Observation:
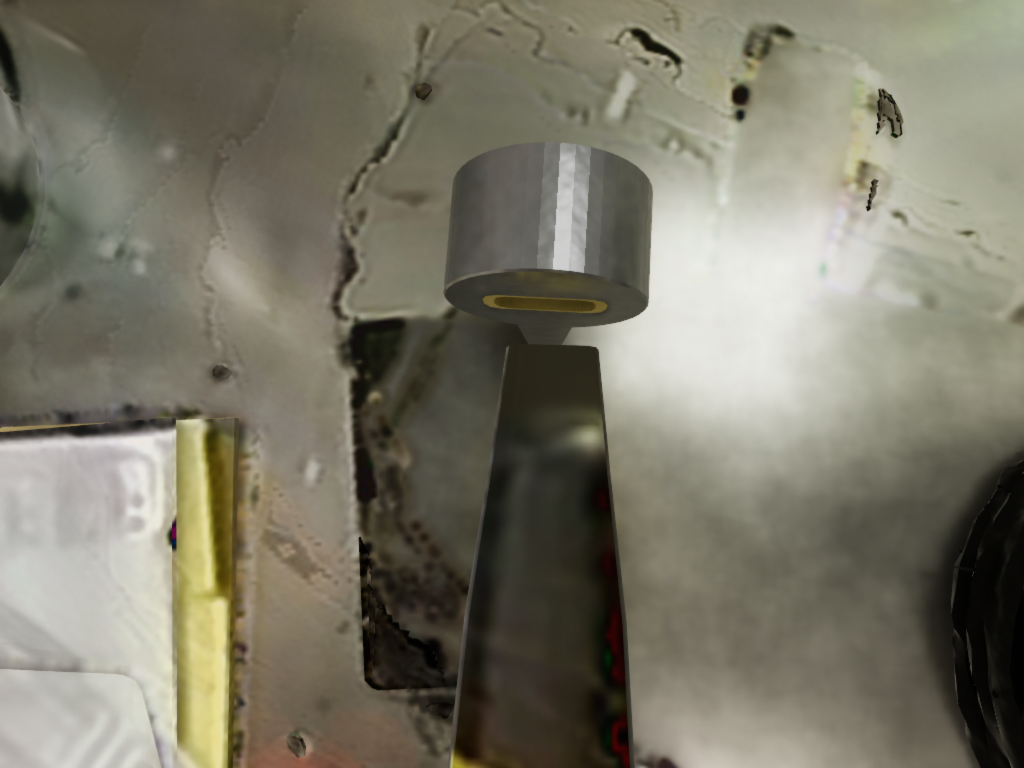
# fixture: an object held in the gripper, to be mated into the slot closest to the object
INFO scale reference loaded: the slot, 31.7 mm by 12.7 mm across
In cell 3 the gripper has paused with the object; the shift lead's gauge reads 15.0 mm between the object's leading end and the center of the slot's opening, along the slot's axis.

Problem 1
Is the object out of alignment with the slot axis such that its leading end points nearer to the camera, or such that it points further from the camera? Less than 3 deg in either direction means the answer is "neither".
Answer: further
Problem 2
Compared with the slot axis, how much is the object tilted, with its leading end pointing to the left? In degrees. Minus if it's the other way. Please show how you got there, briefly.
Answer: Leading end at [552, 350]
50 mm back along its center line: [547, 520]
If it were straight, that would be at [542, 518]
The difference has a component of 5.4 px to the right
At about 3.51 px/mm, that's 5.4 / 3.51 = 1.5 mm
Its back end leans asin(1.5 / 50) = 2° that way, so its leading end points to the left
Answer: 2
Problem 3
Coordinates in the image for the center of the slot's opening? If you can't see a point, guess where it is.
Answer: [544, 304]
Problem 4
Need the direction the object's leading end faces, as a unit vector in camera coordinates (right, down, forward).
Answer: [0.05, -0.96, 0.27]
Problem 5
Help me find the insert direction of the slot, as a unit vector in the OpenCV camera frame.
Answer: [0.07, -0.99, 0.12]
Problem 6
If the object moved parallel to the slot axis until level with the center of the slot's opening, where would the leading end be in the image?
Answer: [555, 302]
